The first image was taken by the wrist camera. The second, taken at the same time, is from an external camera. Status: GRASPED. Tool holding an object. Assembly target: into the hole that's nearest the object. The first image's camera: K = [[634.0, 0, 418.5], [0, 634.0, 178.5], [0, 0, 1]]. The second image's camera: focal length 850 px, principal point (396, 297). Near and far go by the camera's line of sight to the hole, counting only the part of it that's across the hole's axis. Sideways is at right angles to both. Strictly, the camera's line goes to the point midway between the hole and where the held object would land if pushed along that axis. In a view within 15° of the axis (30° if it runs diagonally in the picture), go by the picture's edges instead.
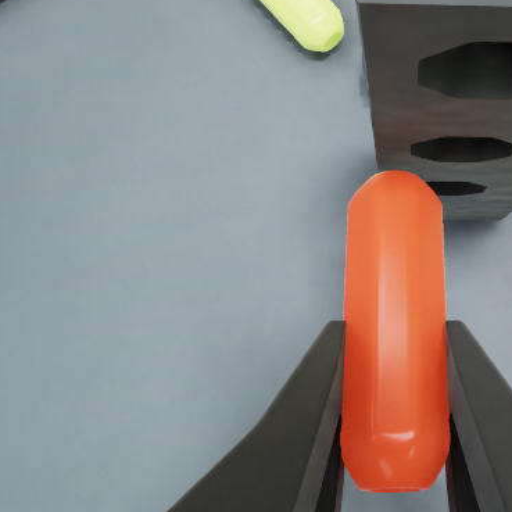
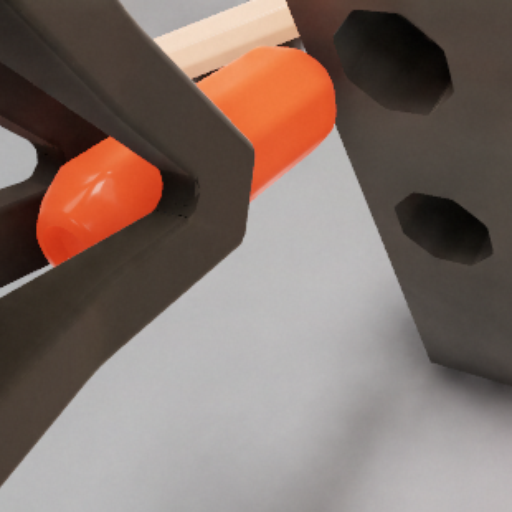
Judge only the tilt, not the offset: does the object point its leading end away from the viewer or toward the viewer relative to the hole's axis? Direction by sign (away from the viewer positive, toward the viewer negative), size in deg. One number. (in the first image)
19
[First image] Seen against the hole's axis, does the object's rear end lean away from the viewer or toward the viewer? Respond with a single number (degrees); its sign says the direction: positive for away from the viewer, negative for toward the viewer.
-19
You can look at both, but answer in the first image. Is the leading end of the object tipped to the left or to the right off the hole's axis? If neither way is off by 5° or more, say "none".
none
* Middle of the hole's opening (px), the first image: (462, 150)
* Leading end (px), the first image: (395, 183)
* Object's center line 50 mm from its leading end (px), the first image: (394, 458)
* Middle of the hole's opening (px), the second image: (392, 64)
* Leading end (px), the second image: (306, 85)
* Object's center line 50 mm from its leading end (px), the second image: (95, 235)
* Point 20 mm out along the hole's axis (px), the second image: (336, 150)
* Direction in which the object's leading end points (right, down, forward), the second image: [0.48, -0.56, 0.68]
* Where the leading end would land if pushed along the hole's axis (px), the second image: (325, 58)
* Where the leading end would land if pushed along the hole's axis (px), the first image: (395, 150)
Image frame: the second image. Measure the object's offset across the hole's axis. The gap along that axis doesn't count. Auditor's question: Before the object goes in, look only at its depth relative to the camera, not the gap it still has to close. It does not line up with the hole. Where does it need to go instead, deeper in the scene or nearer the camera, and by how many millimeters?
Nearer the camera, 9.2 mm
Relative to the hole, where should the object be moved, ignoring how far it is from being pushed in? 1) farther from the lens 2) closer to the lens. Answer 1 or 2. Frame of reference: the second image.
2
